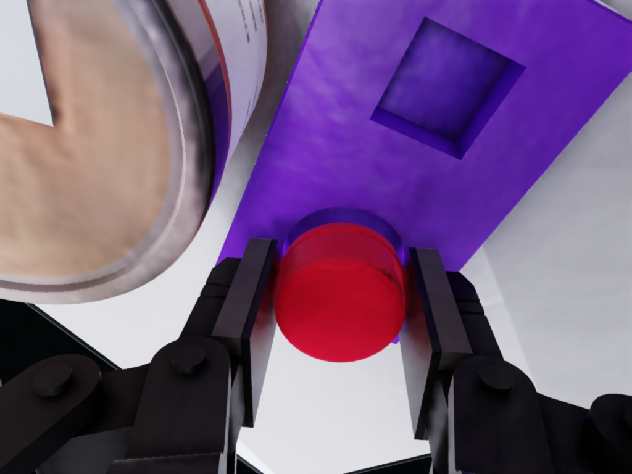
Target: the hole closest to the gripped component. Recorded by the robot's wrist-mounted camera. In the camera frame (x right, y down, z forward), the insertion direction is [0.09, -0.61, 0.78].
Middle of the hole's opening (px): (342, 257)
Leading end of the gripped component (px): (340, 277)
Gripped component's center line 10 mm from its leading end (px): (339, 302)
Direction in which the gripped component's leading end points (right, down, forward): [0.07, -0.49, 0.87]
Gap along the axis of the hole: 11.7 mm
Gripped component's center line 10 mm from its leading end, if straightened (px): (338, 306)
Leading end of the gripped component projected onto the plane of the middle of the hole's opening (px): (343, 246)
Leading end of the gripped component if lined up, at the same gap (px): (340, 288)
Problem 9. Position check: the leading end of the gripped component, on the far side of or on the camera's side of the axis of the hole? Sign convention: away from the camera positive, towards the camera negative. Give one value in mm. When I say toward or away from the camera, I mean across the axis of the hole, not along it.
-3.7
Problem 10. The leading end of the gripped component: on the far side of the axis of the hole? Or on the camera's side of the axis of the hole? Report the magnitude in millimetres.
3.7 mm to the camera's side
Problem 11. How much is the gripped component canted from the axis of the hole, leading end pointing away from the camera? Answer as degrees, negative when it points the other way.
8
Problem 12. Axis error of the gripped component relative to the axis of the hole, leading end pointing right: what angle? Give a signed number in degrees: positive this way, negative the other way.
-1
